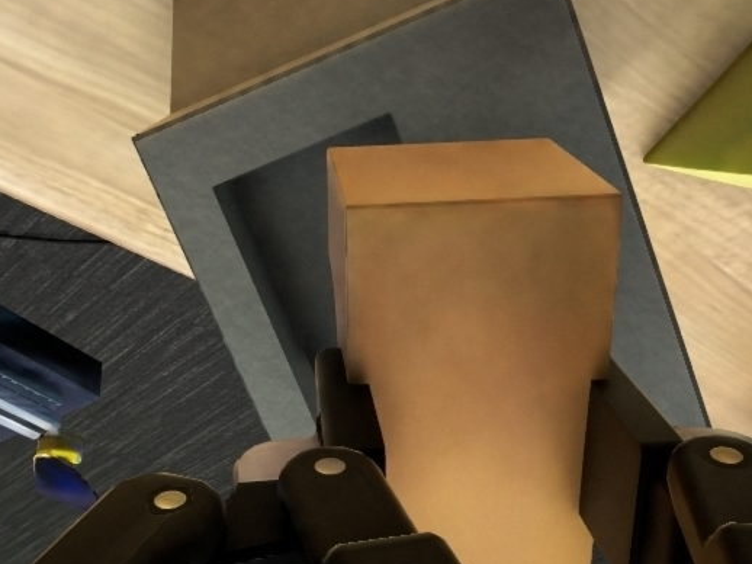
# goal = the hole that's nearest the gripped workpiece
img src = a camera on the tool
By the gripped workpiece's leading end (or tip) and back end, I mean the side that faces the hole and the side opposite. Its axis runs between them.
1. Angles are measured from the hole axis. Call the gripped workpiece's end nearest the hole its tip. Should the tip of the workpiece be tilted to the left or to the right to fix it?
The tip should be tilted to the right.
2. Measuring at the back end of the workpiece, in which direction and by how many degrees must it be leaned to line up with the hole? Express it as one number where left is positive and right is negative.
+5°
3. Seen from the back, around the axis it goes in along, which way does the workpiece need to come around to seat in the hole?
Counterclockwise
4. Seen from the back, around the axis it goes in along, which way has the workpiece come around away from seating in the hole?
Clockwise
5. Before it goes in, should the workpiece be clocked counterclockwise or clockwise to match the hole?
counterclockwise
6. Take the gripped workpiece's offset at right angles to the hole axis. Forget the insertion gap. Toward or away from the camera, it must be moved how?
Away from the camera
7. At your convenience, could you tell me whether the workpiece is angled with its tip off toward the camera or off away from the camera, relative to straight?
Toward
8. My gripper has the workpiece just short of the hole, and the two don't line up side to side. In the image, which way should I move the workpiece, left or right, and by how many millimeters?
Left, 11.6 mm
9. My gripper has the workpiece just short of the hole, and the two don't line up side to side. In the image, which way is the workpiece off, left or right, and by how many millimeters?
Right, 11.6 mm
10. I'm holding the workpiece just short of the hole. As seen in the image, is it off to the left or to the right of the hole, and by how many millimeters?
To the right, 11.6 mm
